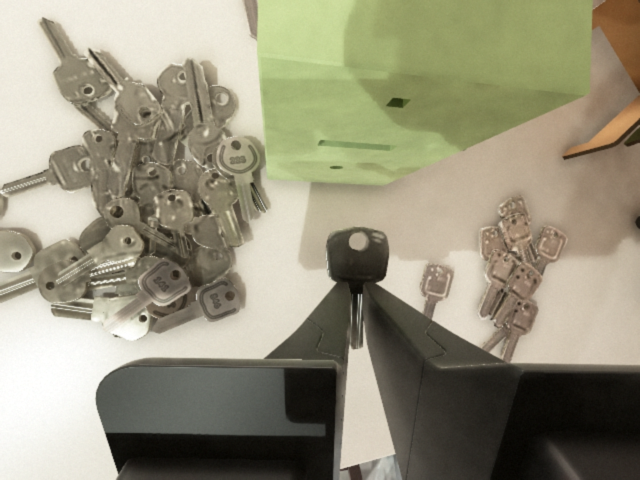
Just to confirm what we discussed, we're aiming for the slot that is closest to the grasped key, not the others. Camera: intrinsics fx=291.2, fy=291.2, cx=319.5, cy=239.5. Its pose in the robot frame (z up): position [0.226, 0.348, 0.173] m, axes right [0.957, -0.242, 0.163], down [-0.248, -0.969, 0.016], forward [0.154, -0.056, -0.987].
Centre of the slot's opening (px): (357, 145)
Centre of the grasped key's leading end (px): (357, 226)
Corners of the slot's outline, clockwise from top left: (320, 139), (398, 145), (390, 150), (317, 145)
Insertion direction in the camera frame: [0.02, -1.00, -0.01]
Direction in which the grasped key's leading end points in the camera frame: [0.01, -0.99, -0.11]
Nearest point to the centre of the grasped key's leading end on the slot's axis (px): (355, 226)
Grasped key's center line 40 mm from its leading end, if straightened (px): (355, 335)

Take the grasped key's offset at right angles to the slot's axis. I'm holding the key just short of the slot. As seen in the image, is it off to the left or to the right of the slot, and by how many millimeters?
To the right, 0.9 mm

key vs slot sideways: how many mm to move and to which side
0.9 mm, left

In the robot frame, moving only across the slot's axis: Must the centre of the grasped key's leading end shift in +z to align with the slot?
Yes

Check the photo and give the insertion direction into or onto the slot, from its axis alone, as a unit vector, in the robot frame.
[0.27, 0.96, 0.00]

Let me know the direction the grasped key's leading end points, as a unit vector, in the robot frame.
[0.24, 0.97, 0.09]

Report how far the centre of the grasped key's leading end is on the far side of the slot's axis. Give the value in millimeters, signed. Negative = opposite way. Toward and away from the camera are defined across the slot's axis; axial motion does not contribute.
3.1

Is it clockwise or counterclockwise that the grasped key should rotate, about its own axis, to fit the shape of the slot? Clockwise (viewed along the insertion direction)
Clockwise

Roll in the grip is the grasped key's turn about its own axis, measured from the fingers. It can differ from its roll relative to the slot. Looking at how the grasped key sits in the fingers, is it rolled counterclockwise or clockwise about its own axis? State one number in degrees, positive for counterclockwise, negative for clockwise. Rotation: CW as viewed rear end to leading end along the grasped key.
-1

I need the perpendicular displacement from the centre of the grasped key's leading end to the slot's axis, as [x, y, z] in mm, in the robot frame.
[-1.7, 0.5, 2.7]

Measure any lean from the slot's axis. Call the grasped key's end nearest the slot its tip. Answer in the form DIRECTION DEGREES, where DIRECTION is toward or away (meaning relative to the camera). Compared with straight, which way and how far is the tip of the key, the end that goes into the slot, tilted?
toward 6

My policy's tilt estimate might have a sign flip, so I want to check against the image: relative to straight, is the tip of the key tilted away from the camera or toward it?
The tip is tilted toward the camera.
